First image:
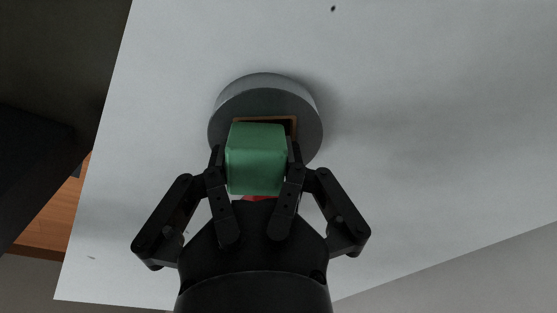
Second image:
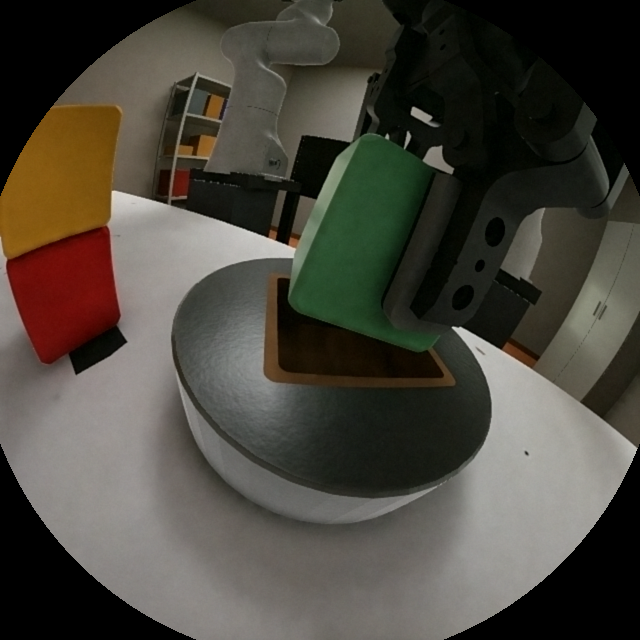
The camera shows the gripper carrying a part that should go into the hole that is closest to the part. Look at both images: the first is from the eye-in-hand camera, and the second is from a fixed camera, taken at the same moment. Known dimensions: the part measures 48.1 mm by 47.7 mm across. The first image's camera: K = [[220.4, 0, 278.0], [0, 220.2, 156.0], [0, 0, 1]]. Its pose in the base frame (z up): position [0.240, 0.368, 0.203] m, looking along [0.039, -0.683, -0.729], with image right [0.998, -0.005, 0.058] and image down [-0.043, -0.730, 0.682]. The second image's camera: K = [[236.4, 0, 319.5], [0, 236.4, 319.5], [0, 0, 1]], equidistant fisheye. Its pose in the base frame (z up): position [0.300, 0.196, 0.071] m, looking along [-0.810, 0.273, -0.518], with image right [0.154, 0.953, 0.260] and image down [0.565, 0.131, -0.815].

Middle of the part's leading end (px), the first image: [257, 144]
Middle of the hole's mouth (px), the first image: [266, 141]
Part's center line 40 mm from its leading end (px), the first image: [256, 169]
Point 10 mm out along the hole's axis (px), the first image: [266, 148]
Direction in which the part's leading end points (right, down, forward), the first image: [-0.05, -0.57, 0.82]
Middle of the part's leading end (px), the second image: [351, 299]
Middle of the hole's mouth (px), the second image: [353, 321]
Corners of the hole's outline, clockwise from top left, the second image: [277, 276], [388, 297], [446, 378], [278, 371]
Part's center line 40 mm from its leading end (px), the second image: [404, 199]
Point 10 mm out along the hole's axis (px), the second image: [363, 296]
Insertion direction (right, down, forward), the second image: [-0.26, 0.81, 0.52]
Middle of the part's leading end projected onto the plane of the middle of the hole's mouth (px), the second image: [348, 308]
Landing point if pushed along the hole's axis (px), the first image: [257, 141]
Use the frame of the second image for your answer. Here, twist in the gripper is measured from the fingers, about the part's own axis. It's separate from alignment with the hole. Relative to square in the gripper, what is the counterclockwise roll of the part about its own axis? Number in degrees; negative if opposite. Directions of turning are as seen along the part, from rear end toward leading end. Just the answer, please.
-6
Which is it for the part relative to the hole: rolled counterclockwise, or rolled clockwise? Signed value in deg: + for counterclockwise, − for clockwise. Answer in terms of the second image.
-6
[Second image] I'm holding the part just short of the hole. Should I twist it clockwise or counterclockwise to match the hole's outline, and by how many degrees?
Counterclockwise, 6 degrees.
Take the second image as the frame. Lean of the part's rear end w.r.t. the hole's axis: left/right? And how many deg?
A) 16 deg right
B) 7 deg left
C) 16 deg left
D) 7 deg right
D
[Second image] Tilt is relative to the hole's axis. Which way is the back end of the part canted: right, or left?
It's canted right.
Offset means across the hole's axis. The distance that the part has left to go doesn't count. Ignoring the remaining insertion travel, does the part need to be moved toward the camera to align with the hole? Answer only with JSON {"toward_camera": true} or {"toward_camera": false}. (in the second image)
{"toward_camera": true}
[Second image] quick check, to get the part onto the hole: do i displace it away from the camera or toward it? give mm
toward the camera, 8.1 mm
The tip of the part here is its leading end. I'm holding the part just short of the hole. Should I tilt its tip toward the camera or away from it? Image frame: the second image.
Away from the camera.
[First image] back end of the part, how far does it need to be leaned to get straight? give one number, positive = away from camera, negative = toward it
+8°
